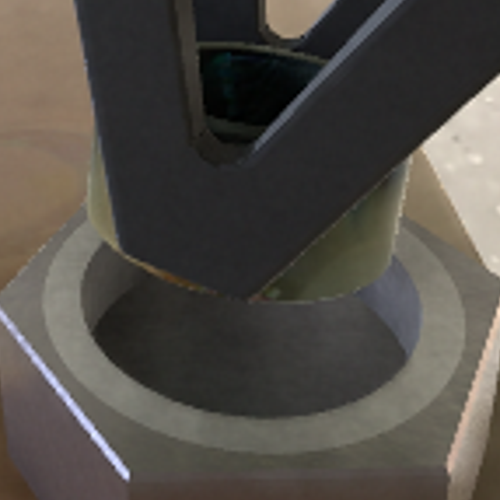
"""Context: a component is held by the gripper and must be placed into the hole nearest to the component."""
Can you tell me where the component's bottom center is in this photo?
(234, 226)
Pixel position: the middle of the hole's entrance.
(245, 291)
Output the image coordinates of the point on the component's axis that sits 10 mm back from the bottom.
(246, 148)
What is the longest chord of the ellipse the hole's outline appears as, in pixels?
342
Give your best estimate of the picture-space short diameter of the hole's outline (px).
222
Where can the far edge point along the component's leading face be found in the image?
(232, 166)
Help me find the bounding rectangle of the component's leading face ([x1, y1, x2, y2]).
[85, 163, 390, 309]
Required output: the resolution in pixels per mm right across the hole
9.0
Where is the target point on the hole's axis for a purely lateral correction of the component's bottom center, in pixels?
(245, 261)
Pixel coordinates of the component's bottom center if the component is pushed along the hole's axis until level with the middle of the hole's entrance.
(234, 255)
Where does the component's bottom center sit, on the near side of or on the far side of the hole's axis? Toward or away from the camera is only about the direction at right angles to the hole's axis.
far side
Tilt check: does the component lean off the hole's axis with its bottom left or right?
left
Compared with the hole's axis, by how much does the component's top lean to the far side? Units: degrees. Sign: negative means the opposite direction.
+10
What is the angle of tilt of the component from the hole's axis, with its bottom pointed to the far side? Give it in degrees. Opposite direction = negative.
-10
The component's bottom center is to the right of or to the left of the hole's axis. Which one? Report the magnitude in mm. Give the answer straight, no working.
1.3 mm left
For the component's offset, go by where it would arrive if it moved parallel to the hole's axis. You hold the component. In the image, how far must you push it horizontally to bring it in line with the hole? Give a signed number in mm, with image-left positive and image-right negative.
-1.3 mm
